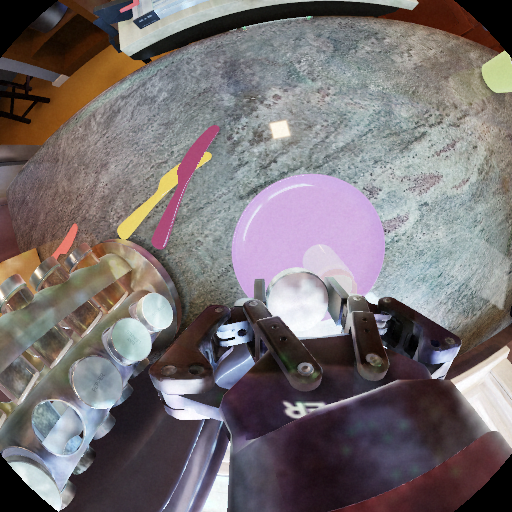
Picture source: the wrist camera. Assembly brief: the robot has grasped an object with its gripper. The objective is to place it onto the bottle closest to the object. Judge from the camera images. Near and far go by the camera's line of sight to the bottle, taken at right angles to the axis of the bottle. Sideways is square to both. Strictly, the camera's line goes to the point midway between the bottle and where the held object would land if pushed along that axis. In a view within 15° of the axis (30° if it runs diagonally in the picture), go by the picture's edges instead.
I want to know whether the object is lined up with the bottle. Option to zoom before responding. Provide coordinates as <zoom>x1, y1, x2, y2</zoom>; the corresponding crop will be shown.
<zoom>140, 160, 380, 400</zoom>
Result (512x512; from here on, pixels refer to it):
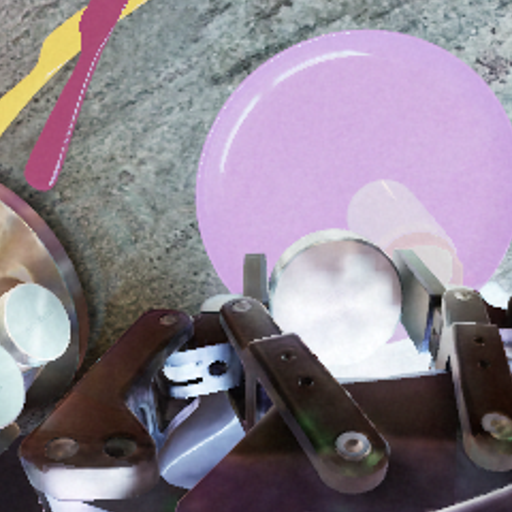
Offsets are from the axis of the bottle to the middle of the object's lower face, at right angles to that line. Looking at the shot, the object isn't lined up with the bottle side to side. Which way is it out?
Left
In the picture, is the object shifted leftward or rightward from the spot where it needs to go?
It's shifted leftward.
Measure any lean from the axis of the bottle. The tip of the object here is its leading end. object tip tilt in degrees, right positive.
-8.0
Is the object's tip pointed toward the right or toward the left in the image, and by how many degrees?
Toward the left, 8.0°
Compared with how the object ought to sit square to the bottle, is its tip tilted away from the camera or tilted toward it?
Away from the camera
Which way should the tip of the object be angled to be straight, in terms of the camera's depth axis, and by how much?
Toward the camera, 8.3°
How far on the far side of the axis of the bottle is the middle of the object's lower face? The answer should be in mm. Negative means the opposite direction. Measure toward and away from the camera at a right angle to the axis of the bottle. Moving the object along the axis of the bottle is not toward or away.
-26.8
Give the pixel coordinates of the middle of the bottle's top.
(421, 283)
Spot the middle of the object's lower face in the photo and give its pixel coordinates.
(331, 292)
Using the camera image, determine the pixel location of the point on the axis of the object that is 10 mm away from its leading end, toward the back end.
(336, 301)
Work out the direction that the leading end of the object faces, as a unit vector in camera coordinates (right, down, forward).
[0.01, -0.13, 0.99]
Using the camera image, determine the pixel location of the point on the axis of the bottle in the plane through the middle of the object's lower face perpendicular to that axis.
(439, 317)
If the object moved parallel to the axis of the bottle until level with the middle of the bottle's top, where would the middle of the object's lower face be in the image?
(325, 259)
